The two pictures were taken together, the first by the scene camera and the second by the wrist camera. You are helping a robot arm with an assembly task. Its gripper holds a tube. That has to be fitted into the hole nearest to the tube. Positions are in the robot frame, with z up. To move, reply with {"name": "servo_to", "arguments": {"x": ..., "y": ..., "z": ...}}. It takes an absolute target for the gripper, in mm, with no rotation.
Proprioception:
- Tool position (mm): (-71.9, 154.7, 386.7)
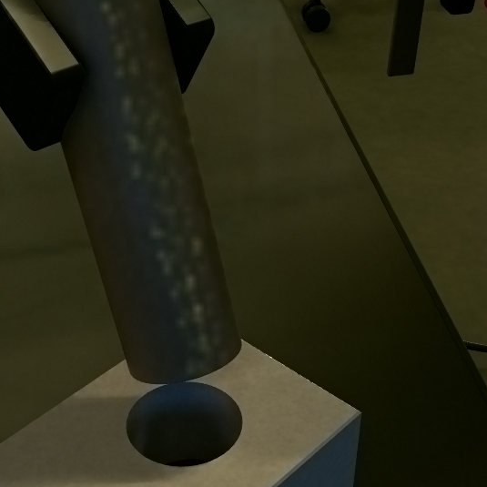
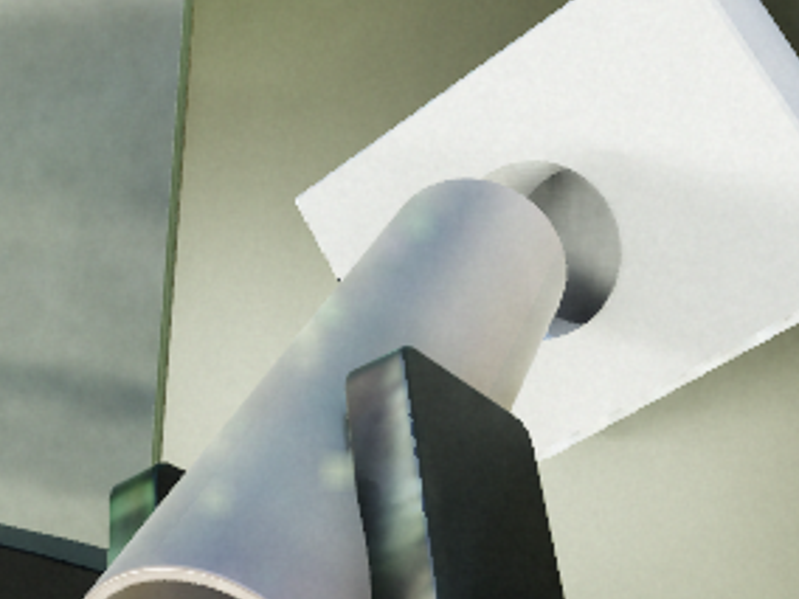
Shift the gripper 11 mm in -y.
{"name": "servo_to", "arguments": {"x": -71.9, "y": 143.7, "z": 386.7}}
